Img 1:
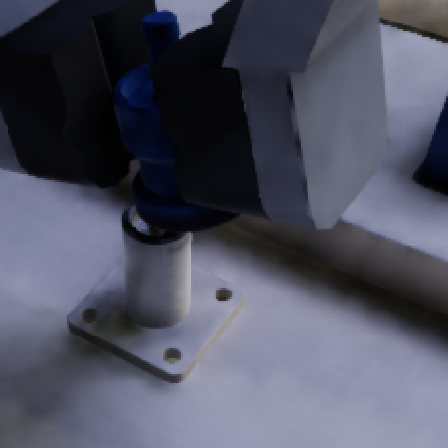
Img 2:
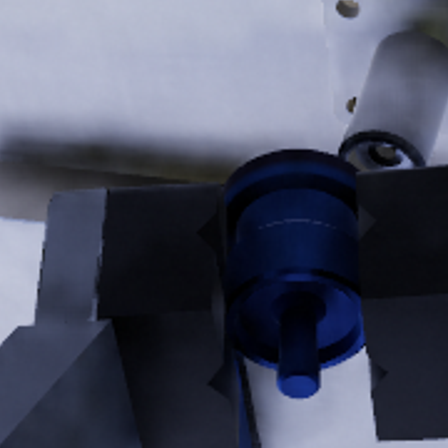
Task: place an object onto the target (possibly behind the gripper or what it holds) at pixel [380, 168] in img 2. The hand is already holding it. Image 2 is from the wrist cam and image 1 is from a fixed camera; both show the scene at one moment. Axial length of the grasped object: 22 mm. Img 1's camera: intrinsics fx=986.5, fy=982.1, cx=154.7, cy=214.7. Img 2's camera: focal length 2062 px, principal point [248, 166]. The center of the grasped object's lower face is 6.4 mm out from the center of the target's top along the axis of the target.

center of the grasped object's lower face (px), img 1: [198, 197]
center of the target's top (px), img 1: [156, 217]
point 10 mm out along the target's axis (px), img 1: [155, 150]
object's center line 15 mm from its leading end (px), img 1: [171, 77]
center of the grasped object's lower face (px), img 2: [297, 203]
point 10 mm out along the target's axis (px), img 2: [355, 244]
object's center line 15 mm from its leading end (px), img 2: [298, 326]
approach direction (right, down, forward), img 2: [0.26, -0.66, 0.70]
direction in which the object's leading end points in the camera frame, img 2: [0.01, -0.68, 0.73]
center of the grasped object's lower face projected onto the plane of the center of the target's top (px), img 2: [314, 156]
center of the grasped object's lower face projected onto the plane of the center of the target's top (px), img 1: [197, 239]
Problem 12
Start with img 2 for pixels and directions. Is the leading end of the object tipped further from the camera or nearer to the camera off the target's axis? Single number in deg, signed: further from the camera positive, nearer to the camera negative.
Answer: 4
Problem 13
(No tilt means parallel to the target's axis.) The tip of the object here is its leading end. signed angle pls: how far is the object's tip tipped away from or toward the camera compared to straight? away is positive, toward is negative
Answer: +4°
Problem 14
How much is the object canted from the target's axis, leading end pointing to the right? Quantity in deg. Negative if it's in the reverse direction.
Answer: -14
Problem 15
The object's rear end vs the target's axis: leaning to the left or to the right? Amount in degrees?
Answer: 14° right
